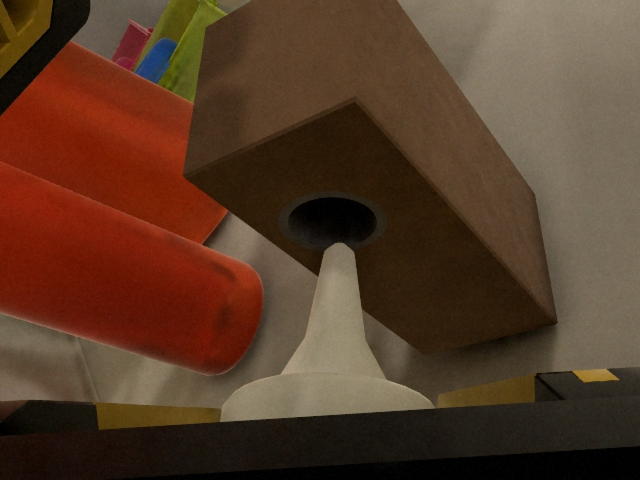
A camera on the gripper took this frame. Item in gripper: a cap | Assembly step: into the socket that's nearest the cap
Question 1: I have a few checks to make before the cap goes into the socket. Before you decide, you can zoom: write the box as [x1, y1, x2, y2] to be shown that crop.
[110, 110, 480, 480]
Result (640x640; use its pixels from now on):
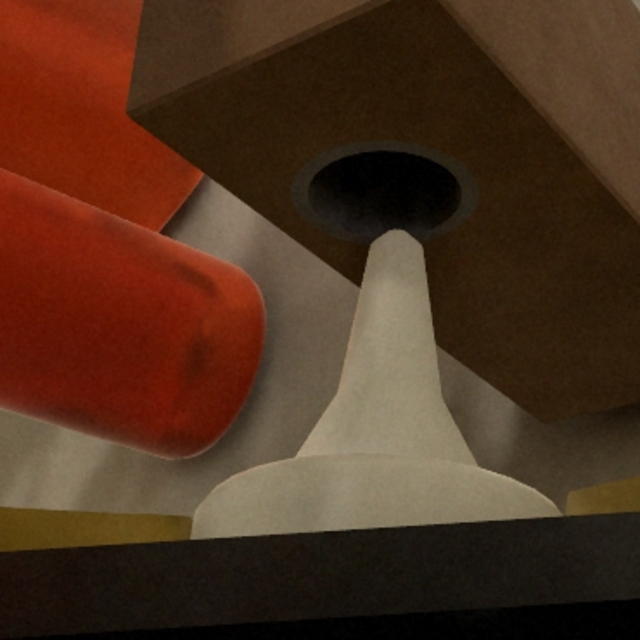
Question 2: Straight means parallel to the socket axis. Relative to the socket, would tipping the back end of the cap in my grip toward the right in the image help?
Yes
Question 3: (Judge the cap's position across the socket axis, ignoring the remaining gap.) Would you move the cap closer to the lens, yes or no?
Yes
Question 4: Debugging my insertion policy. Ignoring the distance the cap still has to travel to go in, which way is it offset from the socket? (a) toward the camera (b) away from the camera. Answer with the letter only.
b
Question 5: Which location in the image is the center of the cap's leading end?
(396, 235)
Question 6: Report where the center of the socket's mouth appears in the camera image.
(384, 196)
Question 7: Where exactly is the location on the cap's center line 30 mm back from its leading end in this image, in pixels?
(387, 464)
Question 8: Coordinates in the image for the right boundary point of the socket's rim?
(461, 197)
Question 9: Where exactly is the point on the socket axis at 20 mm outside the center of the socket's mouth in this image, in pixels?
(382, 342)
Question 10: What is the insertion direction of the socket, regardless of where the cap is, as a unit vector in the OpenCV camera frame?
[0.02, -0.84, 0.54]
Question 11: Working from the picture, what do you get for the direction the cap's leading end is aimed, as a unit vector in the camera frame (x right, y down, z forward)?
[0.05, -0.83, 0.55]
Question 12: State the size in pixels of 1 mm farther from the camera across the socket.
4.6
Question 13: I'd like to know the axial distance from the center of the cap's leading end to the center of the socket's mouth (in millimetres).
3 mm
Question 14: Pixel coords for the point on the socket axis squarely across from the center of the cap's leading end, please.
(384, 220)
